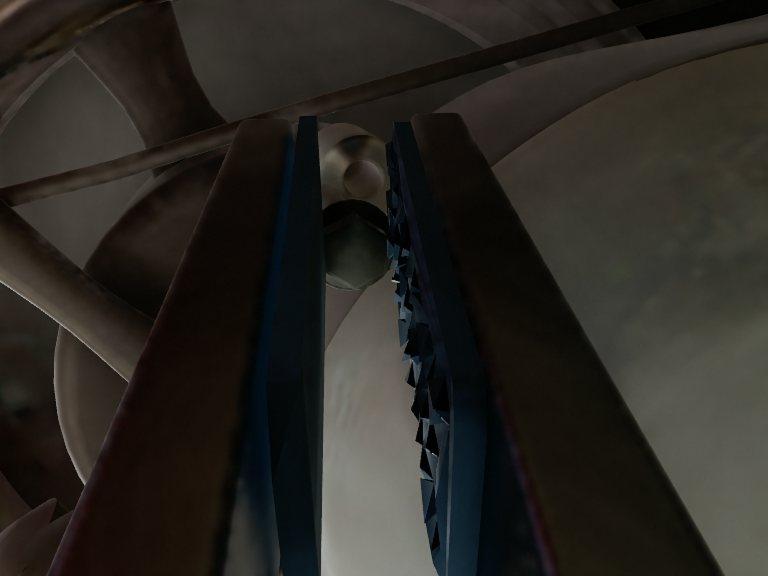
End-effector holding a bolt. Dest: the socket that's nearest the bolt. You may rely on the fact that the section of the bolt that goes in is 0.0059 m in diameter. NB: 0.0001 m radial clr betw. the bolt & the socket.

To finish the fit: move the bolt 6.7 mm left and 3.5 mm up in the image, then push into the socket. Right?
Not yet. That move goes the wrong way. Shift the bolt 6.7 mm right and 3.5 mm up in the image. Then slide it straight in.
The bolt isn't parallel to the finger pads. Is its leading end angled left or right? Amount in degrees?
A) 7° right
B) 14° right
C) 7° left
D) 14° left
C
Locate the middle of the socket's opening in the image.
[362, 179]
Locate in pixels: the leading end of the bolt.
[324, 200]
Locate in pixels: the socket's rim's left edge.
[343, 179]
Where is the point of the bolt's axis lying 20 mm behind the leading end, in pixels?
[338, 223]
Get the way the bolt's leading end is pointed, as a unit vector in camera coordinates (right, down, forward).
[-0.17, -0.28, 0.95]
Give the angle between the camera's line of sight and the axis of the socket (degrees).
12°
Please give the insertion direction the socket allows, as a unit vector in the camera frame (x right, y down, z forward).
[-0.18, -0.28, 0.94]
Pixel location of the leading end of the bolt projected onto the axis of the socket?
[362, 179]
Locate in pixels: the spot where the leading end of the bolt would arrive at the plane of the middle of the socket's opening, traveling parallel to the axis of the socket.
[324, 200]
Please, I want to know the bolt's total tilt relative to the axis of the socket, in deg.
0°
